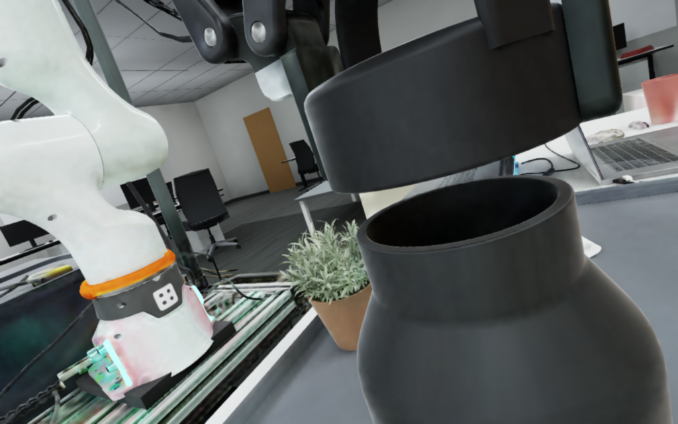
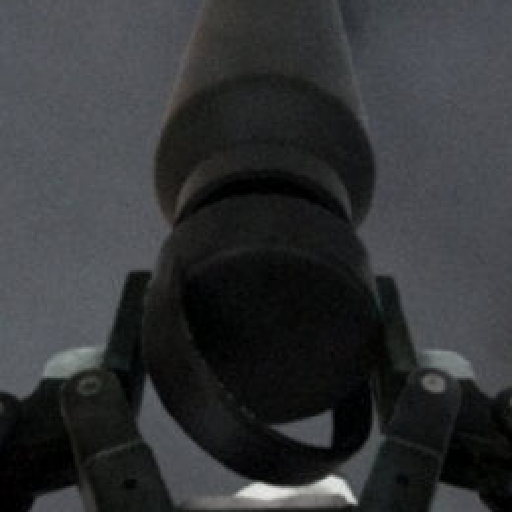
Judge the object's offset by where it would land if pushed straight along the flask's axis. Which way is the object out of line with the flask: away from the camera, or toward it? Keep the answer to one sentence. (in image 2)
It is out of line away from the camera.
